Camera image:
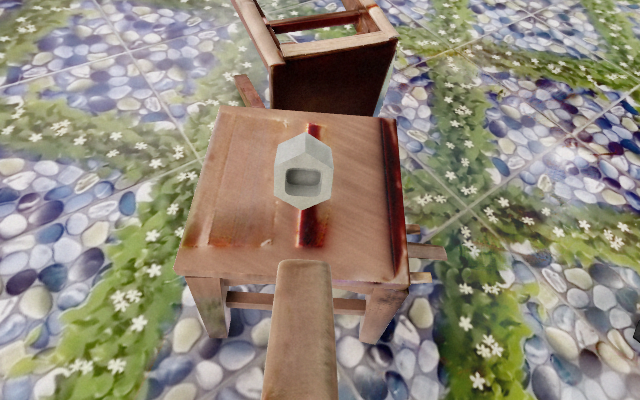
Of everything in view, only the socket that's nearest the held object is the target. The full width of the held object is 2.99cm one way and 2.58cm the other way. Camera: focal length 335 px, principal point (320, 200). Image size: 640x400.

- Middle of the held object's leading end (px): (304, 273)
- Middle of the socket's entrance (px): (303, 182)
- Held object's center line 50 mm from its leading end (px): (301, 352)
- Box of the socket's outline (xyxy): [284, 167, 322, 196]
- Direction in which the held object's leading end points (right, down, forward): [-0.02, -0.52, 0.85]
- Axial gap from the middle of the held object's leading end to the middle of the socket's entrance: 105.1 mm
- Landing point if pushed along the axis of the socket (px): (305, 184)
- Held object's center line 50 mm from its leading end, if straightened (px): (303, 352)
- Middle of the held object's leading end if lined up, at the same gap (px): (301, 271)
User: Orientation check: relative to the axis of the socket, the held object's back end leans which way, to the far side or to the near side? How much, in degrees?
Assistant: Near side, 0.4 degrees
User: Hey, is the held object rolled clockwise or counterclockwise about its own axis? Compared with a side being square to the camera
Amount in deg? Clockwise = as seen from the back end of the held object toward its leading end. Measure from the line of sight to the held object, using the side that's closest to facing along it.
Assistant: Clockwise, 1.7 degrees
